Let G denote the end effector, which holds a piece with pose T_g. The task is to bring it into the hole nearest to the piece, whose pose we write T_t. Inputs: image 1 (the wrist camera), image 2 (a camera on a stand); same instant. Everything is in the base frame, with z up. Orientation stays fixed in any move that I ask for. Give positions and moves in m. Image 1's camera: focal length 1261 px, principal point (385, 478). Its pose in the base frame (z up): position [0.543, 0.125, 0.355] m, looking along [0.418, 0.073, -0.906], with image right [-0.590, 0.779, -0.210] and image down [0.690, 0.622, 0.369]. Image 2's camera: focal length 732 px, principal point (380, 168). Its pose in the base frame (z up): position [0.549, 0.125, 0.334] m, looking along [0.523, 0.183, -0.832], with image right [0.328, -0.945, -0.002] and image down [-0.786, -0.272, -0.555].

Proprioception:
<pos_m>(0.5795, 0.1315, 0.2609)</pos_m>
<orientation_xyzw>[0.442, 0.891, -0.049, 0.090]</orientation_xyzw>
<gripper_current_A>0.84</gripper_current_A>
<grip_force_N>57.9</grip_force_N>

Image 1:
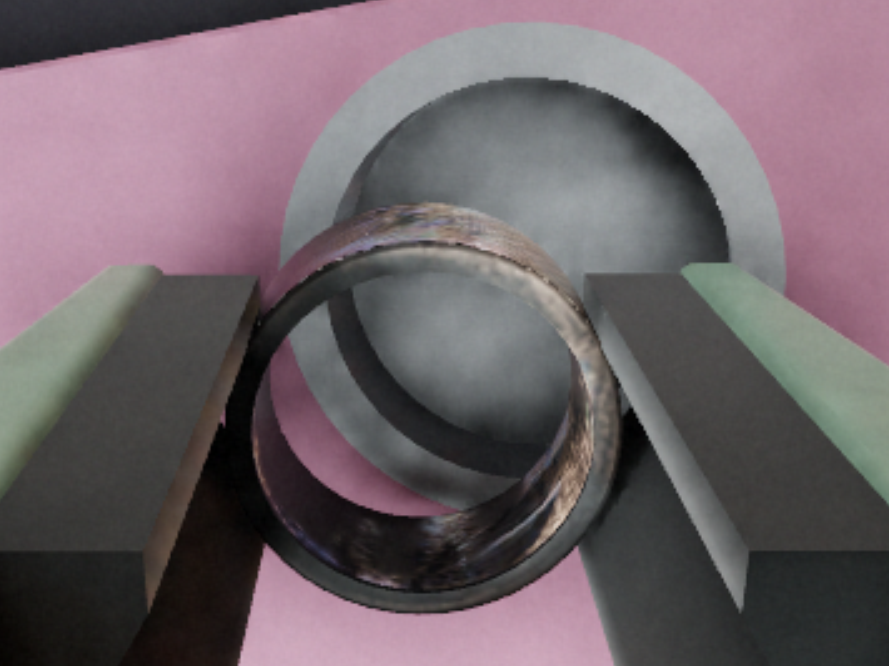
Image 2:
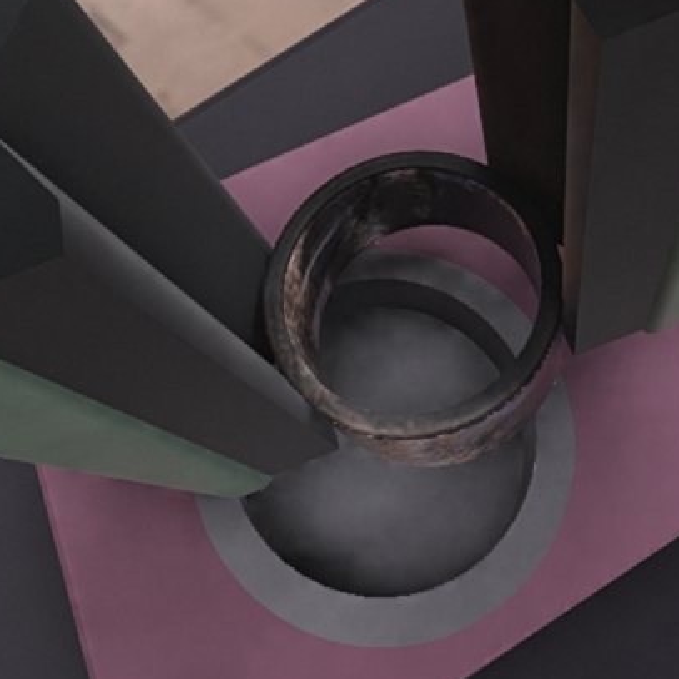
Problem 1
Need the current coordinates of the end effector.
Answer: (0.5795, 0.1315, 0.2609)
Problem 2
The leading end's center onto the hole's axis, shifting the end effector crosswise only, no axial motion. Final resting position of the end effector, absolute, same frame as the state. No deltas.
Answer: (0.5690, 0.1334, 0.2609)
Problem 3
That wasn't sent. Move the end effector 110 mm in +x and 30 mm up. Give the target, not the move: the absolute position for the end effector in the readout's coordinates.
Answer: (0.6895, 0.1315, 0.2909)
